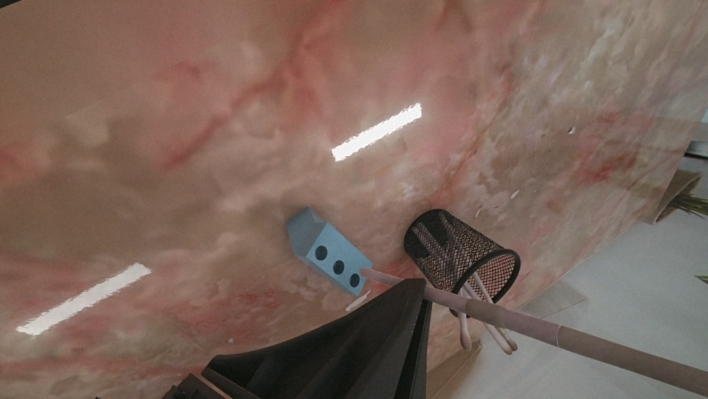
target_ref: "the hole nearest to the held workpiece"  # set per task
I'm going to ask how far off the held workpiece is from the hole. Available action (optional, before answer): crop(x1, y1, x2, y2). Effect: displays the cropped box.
crop(300, 220, 400, 320)
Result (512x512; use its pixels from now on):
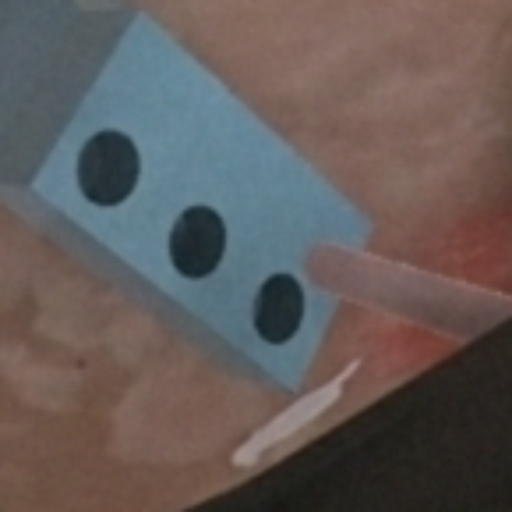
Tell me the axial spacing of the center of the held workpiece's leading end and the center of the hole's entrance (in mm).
31.7 mm
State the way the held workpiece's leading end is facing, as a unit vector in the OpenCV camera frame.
[-0.58, 0.05, 0.82]
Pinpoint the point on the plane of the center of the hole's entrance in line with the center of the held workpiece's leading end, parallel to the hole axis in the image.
[176, 237]
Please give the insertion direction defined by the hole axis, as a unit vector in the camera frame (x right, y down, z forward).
[-0.65, 0.10, 0.75]
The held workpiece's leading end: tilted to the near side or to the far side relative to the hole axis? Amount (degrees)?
far side, 4.3°
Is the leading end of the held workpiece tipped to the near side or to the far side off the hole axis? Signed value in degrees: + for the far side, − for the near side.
4.3
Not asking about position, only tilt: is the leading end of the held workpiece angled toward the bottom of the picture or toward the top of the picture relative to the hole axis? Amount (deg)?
up, 4.8°
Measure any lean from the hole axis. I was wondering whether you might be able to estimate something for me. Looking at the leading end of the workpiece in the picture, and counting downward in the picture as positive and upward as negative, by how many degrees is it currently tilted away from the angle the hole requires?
-4.8°
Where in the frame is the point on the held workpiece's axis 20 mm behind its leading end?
[409, 294]
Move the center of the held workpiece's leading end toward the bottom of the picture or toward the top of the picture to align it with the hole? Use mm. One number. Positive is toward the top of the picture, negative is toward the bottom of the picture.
0.0
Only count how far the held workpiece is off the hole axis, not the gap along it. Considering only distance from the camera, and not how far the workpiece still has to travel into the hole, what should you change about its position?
Move it farther from the camera
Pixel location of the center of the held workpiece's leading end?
[312, 262]
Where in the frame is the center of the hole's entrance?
[198, 241]
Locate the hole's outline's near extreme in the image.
[169, 236]
